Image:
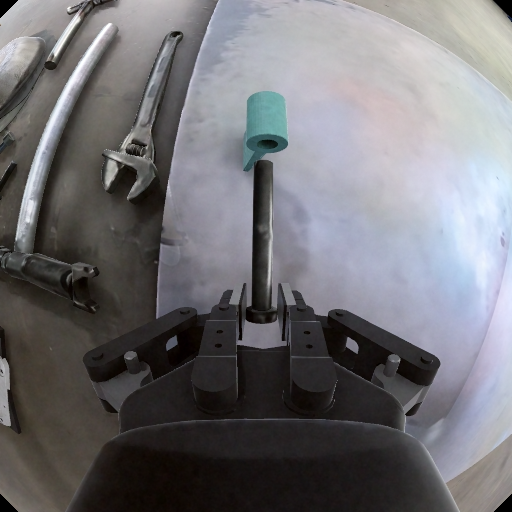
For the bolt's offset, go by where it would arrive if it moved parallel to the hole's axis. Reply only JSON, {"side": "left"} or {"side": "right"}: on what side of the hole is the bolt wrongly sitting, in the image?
{"side": "left"}

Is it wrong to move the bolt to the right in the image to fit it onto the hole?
No

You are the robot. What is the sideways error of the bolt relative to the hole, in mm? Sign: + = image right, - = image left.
-3 mm

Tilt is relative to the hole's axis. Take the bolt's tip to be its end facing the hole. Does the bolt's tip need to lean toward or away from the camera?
It needs to lean away from the camera.
